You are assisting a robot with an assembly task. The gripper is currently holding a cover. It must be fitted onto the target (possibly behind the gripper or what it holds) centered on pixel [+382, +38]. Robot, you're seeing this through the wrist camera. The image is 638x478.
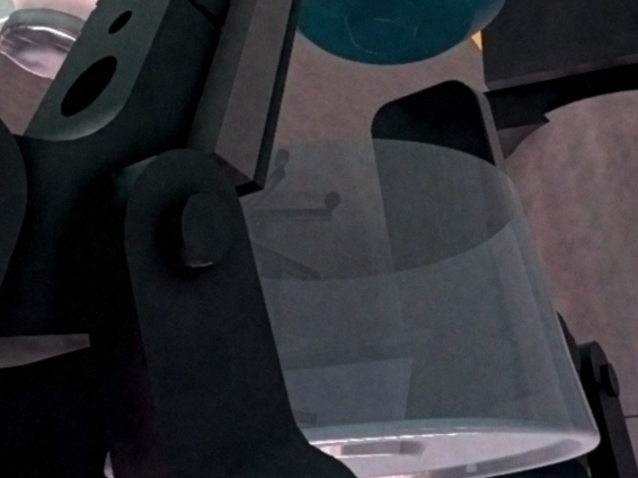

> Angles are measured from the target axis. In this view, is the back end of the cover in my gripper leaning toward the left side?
No
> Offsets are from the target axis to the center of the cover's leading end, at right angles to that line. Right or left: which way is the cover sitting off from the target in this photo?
left
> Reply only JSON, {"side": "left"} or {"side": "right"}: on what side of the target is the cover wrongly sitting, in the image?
{"side": "left"}
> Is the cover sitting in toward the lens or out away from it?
out
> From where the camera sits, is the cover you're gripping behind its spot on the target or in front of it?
Behind
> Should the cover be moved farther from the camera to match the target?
No
